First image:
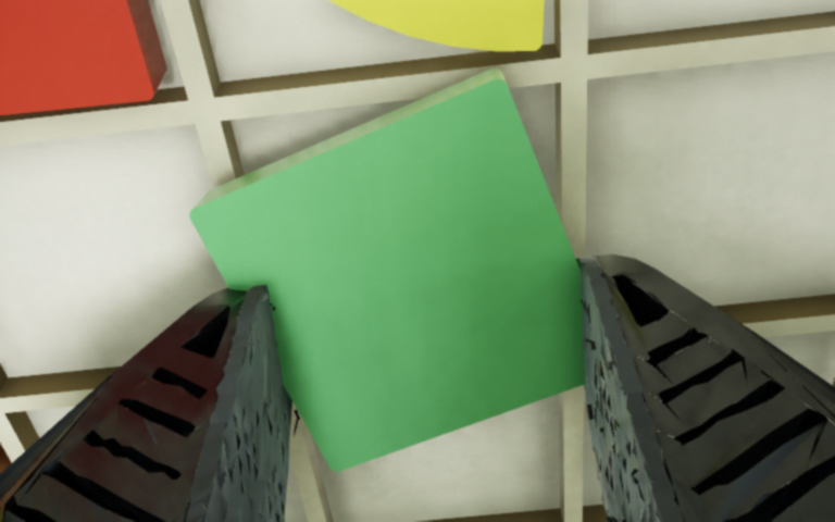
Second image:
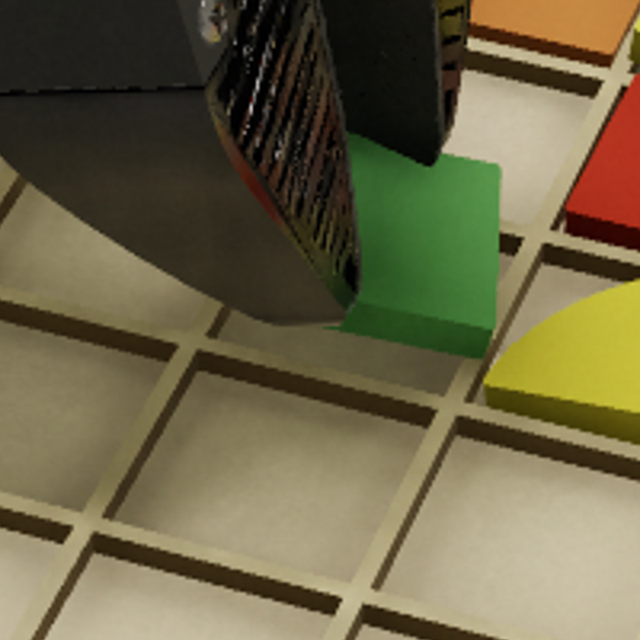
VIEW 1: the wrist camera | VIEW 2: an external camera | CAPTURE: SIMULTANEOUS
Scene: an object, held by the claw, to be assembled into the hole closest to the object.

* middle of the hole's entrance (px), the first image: [408, 241]
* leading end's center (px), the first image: [411, 271]
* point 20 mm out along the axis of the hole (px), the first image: [412, 396]
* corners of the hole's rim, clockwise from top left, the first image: [218, 118], [562, 80], [564, 343], [285, 370]
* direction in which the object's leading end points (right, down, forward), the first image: [0.02, -0.37, 0.93]
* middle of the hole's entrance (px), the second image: [366, 286]
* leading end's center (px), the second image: [371, 252]
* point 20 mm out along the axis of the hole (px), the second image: [369, 146]
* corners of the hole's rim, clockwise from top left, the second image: [292, 181], [527, 237], [445, 397], [202, 337]
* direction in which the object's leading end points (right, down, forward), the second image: [-0.23, 0.70, 0.67]
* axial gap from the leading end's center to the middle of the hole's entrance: 0.54 cm
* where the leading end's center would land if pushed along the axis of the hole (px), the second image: [370, 289]
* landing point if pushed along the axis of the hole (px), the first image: [410, 236]
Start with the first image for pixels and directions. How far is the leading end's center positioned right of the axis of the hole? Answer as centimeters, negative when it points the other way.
0.02
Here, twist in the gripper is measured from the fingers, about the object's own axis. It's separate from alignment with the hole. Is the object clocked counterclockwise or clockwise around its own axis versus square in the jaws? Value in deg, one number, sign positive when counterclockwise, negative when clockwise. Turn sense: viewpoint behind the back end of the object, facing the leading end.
18
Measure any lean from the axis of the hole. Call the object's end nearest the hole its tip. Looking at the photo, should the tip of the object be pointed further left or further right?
It should be pointed further left.
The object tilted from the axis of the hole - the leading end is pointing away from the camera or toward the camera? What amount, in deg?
away, 13 deg
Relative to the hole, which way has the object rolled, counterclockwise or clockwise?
counterclockwise
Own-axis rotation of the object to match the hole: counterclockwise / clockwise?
clockwise
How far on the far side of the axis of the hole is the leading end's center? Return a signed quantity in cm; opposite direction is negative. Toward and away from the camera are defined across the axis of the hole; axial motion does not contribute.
-0.06
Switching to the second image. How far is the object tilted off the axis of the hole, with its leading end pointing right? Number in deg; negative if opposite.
-13
